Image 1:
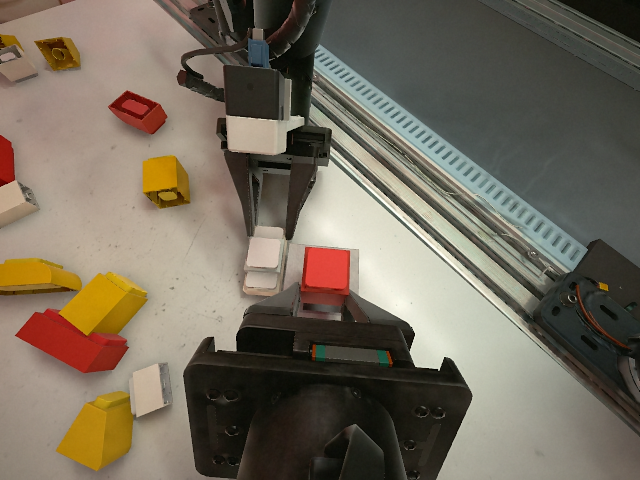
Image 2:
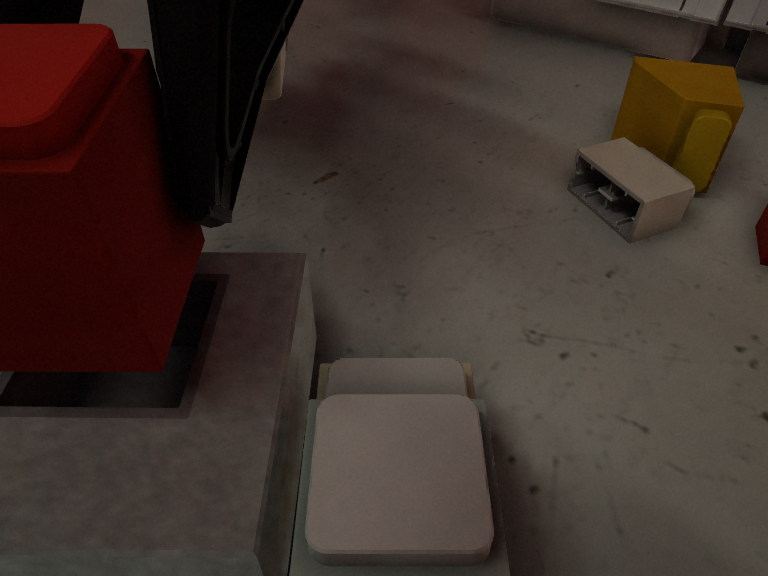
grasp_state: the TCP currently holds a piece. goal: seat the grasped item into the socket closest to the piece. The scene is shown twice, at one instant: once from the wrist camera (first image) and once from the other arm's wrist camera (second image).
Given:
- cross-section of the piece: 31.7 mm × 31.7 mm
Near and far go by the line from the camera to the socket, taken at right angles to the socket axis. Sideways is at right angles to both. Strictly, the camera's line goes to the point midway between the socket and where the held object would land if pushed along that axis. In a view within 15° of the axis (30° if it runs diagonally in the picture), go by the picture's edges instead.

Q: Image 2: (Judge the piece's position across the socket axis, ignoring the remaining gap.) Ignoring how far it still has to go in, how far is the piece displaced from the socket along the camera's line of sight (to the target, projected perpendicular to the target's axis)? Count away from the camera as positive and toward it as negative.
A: -3 mm
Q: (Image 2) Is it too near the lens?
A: Yes
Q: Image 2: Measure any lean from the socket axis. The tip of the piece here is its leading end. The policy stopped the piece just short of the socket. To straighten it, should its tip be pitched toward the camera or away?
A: Its tip should be pitched toward the camera.
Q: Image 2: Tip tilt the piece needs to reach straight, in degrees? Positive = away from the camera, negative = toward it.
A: -2°
